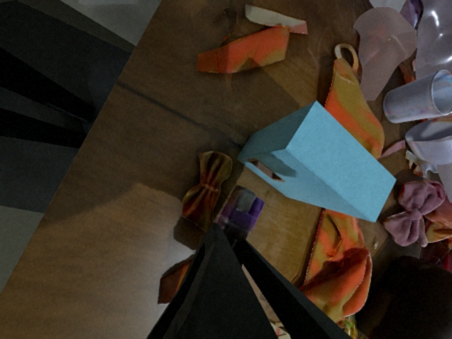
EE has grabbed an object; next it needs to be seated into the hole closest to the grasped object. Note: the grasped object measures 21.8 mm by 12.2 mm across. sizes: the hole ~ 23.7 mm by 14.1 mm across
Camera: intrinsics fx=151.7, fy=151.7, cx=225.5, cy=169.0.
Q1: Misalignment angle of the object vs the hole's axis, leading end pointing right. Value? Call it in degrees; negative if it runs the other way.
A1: -4
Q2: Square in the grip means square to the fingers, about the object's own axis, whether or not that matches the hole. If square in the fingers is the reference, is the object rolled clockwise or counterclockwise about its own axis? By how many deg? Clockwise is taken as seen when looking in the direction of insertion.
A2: clockwise, 11°
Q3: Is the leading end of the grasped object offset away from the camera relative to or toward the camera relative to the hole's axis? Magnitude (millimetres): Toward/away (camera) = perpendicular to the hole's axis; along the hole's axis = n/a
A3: Can't tell exactly from this view: probably between 11 mm toward and 1 mm away. A closer look or another angle would help.
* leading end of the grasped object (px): (251, 192)
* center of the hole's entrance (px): (265, 170)
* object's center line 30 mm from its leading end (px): (230, 231)
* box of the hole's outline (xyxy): [249, 160, 282, 180]
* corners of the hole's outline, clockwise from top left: (249, 161), (257, 160), (282, 180), (272, 178)
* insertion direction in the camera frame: [0.56, -0.82, 0.13]
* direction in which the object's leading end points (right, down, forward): [0.49, -0.86, 0.14]
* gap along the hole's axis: 19 mm
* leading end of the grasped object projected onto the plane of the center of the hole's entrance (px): (266, 169)
